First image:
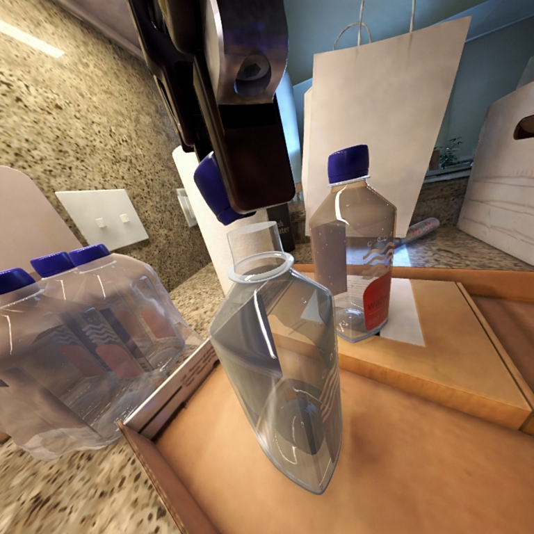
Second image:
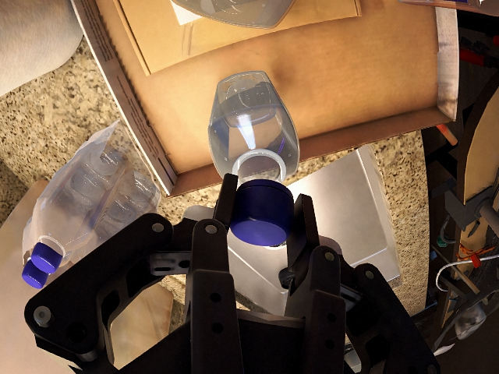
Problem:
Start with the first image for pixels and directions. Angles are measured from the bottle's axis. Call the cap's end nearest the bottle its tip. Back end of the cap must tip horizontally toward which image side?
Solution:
Right

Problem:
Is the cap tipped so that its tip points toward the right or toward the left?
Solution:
Its tip points toward the right.

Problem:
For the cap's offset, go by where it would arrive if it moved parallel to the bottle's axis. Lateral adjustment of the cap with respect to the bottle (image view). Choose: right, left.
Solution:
Left

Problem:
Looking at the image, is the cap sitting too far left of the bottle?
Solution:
No

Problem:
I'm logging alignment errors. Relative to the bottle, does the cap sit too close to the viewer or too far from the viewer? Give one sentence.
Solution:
It sits too far from the viewer.

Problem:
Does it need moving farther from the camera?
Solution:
No.
